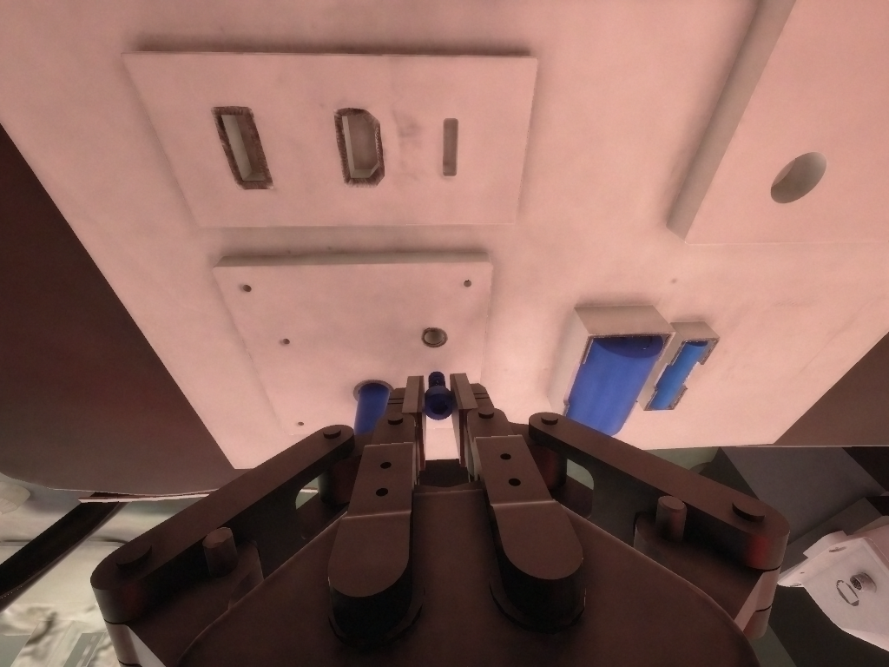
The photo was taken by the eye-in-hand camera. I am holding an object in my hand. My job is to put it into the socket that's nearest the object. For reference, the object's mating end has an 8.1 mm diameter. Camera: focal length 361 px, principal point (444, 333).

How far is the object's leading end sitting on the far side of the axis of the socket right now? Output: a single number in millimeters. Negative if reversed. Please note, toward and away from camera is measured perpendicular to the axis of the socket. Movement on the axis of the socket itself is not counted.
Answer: 20.3
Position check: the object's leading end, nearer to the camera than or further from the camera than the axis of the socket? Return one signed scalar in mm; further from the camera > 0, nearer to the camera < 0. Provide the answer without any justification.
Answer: 20.3
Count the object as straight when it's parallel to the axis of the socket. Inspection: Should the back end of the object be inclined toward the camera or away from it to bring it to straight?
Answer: The back end should be inclined 21° away from the camera.
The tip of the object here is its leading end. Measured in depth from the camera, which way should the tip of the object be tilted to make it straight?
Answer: Toward the camera
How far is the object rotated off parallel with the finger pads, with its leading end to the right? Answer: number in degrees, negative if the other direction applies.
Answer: 0
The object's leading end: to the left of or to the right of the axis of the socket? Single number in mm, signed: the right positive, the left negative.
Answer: 0.1
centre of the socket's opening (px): (433, 337)
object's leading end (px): (436, 378)
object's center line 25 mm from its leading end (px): (438, 403)
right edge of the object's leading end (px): (444, 377)
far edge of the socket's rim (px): (434, 344)
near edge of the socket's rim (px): (433, 330)
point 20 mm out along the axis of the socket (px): (435, 368)
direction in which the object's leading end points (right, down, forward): [-0.05, -0.31, 0.95]
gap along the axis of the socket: 6.9 mm
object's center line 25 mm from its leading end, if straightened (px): (438, 420)
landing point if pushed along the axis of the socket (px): (435, 368)
